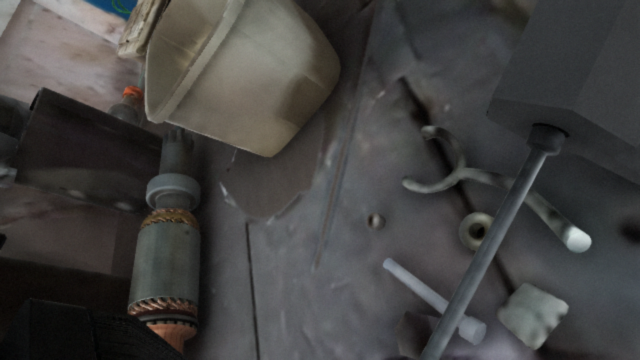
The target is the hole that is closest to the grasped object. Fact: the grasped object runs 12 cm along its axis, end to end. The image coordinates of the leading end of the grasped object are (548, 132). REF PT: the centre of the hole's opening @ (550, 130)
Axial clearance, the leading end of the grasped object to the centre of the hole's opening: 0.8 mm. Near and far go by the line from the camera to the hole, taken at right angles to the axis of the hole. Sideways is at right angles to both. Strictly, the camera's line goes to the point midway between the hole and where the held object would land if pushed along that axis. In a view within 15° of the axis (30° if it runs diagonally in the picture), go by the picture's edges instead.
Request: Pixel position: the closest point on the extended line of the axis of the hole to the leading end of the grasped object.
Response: (548, 133)
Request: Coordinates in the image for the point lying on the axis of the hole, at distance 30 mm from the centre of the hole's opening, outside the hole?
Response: (495, 242)
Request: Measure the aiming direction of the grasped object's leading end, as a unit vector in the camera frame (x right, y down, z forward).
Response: [0.48, -0.87, 0.06]
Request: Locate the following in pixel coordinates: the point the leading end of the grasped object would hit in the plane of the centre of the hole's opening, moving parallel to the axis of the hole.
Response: (550, 129)
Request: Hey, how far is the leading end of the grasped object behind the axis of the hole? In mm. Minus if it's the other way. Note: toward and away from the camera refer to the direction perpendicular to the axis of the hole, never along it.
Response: -1
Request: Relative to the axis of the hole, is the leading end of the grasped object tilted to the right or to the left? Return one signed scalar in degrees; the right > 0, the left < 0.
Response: +1
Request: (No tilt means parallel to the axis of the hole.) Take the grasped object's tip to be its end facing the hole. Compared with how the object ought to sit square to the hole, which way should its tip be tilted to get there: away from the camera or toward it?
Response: Toward it
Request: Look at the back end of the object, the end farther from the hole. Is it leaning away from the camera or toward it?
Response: Toward it
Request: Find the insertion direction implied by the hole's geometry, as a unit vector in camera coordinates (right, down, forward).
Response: [0.43, -0.90, -0.02]
